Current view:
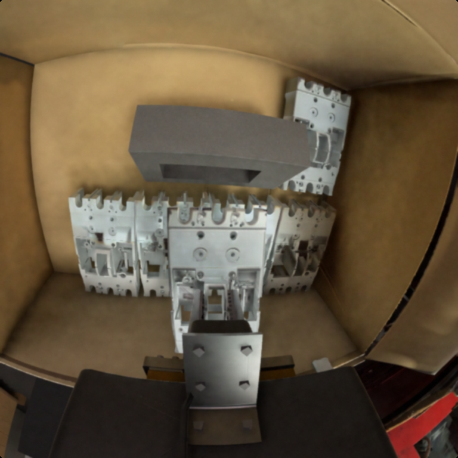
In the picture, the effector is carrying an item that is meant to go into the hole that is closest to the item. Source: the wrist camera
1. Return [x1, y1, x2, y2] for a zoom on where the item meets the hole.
[90, 80, 350, 340]
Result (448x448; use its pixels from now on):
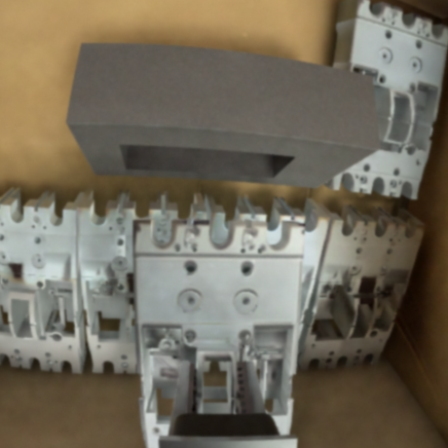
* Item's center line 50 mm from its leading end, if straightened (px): (216, 326)
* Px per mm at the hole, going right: 2.1
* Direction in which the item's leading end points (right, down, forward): [0.03, -0.99, -0.13]

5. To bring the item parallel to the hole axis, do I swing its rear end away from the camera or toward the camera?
Toward
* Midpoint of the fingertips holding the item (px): (217, 382)
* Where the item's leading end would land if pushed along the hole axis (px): (220, 164)

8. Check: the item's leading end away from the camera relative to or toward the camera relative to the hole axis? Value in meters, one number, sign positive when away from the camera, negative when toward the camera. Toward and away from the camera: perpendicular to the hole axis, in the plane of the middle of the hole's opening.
0.0025

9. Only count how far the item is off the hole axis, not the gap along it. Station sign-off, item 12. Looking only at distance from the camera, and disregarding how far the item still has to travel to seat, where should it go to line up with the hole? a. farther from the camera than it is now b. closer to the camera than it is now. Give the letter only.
b
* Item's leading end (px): (218, 219)
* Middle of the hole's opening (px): (205, 161)

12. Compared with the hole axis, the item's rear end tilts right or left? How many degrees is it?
0 degrees

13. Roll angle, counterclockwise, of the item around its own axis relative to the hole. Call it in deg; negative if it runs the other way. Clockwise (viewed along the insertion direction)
7
